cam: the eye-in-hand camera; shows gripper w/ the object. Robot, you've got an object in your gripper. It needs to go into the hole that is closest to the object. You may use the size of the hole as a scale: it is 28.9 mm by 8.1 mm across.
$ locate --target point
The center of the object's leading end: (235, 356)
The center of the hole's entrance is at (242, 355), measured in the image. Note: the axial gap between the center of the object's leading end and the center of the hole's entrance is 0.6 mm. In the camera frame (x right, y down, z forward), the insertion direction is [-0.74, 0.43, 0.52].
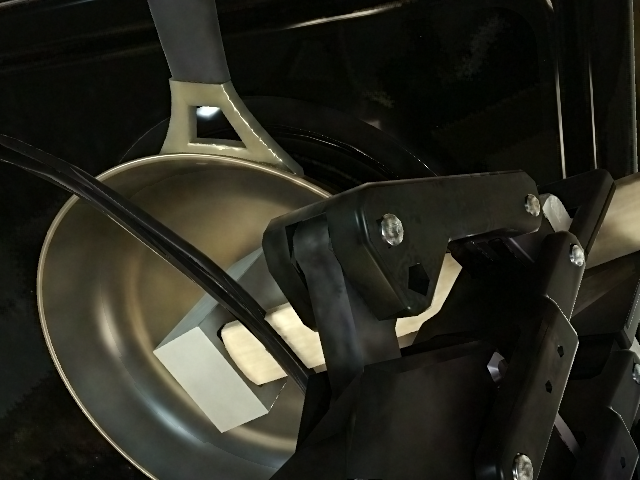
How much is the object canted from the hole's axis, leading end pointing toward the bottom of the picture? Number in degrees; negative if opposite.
-6
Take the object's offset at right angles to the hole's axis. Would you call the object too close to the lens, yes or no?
Yes
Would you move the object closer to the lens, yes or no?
No
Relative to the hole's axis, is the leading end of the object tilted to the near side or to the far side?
Near side
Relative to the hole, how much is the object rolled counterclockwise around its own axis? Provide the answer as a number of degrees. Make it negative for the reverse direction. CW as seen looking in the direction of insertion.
-1
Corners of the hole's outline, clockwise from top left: (224, 322), (268, 376), (260, 389), (214, 333)
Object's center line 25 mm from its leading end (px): (285, 338)
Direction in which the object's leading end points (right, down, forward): [-0.80, 0.35, 0.48]
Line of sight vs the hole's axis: 48°
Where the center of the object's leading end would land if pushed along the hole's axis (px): (234, 357)
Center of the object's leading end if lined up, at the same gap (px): (243, 355)
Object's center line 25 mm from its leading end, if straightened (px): (280, 333)
